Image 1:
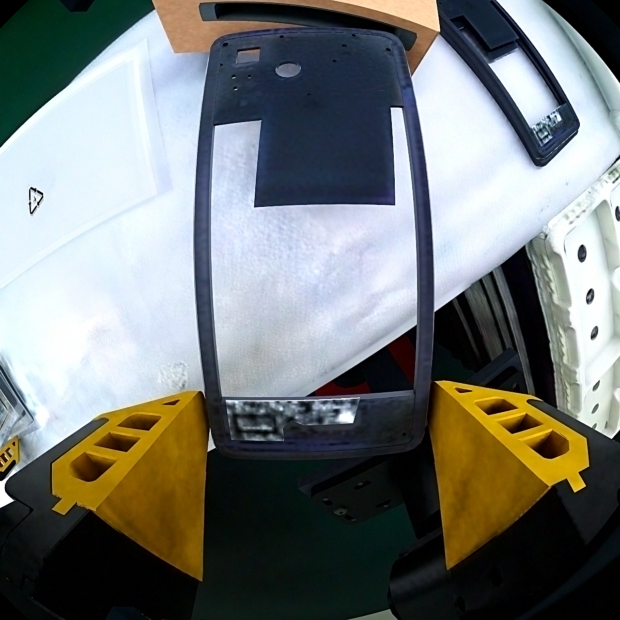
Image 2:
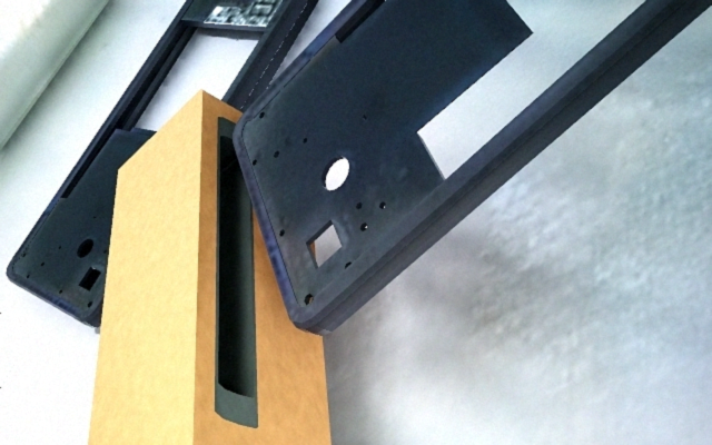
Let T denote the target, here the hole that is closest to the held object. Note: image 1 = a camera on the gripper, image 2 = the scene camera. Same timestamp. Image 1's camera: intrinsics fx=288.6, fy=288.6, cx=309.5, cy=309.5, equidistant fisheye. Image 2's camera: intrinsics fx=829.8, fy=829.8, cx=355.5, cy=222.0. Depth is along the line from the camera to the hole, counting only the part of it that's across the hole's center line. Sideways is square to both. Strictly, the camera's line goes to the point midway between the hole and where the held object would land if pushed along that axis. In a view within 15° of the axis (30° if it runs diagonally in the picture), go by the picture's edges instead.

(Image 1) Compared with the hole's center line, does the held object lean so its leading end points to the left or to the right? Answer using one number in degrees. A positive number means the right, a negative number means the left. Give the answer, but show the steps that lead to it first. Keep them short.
Leading end at (306, 31)
50 mm back along its center line: (310, 127)
If it were straight, that would be at (276, 119)
The difference has a component of 34.4 px to the right
At about 3.09 px/mm, that's 34.4 / 3.09 = 11.1 mm
Its back end leans asin(11.1 / 50) = 13° that way, so its leading end points to the left
Final answer: -13
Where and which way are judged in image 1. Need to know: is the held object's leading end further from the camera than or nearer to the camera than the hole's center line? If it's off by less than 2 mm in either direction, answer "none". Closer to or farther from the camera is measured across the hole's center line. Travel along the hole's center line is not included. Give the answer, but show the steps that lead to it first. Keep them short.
Image 1: leading end at (306, 31), hole at (305, 16)
Image 2: leading end at (264, 227), hole at (235, 252)
Let g be the gap along the axis, d the offset away from image 1's camera, and s the offset to the right in image 1
s ≈ 2.7 mm
In image 1 it looks 6.4 mm out along the axis: 0.58 g + 0.82 d - 0.01 s = 6.4
In image 2 it looks -0.4 mm across the axis (down is positive): 0.88 d - 0.47 s = -0.4
Solving: g = 9.7 mm, d = 1.0 mm
Final answer: none
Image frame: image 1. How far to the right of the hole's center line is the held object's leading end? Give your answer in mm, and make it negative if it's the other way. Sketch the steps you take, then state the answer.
Leading end at (306, 31), hole at (305, 16)
Gap along the axis ≈ 9.8 mm
Pushed straight in, it lands at (310, 19)
Its miss has a component of 6.4 px to the right
Scale that way ≈ 2.42 px/mm
Offset = 6.4 / 2.42 = 2.6 mm
Final answer: 2.6
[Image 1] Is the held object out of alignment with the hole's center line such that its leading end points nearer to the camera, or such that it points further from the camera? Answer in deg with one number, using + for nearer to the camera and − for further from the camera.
1
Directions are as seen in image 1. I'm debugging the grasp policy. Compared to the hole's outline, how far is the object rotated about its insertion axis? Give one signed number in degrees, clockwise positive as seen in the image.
-4°
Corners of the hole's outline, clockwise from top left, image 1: (213, 3), (402, 29), (394, 45), (216, 19)
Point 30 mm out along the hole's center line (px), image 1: (289, 57)
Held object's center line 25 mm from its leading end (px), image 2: (334, 160)
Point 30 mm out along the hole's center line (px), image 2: (315, 189)
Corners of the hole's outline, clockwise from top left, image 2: (220, 132), (248, 148), (254, 399), (218, 387)
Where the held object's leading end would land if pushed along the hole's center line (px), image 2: (240, 246)
